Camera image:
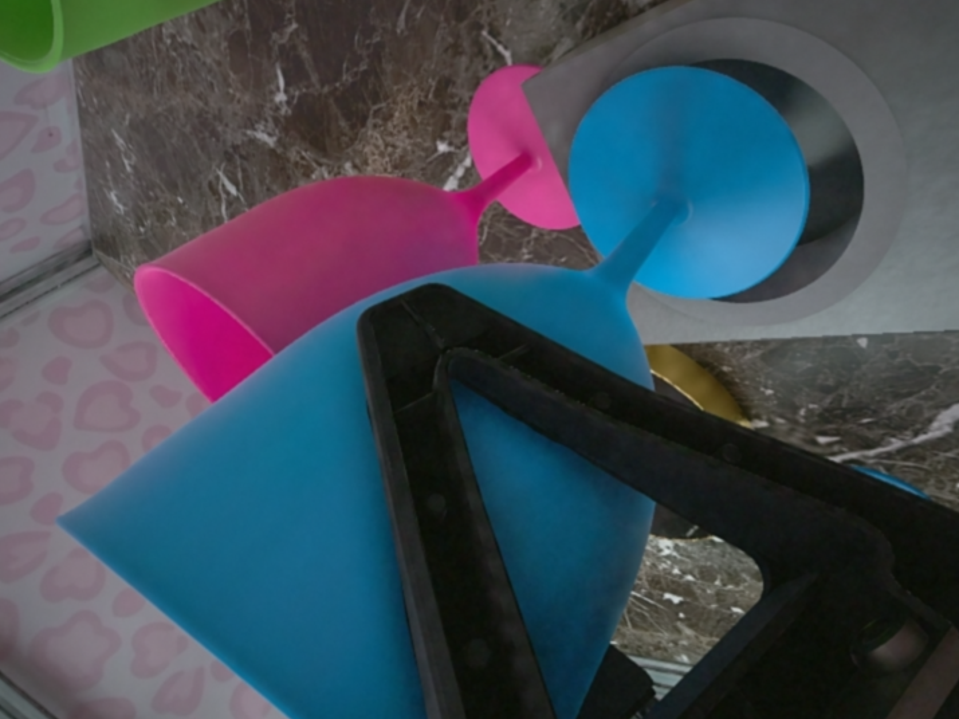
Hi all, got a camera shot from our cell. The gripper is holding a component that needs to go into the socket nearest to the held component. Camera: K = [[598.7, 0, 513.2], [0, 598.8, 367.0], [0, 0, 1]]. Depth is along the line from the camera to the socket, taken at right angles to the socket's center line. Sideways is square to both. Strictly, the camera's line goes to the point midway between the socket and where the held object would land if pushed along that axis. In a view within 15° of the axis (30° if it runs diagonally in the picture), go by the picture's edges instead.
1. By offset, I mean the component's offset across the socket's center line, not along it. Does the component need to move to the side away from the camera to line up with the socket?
No
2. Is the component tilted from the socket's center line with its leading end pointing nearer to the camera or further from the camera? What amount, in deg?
1° further
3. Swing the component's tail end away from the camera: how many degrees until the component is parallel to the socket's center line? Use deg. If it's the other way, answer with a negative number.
1
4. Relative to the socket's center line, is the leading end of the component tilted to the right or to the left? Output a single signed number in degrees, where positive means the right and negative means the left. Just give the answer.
-1
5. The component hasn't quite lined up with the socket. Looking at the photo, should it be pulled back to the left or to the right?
It should be pulled back to the right.
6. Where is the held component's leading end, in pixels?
(677, 194)
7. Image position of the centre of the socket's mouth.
(719, 196)
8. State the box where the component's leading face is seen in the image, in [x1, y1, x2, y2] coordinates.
[570, 65, 809, 296]
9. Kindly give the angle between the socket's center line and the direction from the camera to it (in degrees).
32
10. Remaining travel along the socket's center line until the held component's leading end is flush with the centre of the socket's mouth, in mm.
5.0 mm
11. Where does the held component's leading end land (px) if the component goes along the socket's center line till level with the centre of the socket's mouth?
(684, 187)
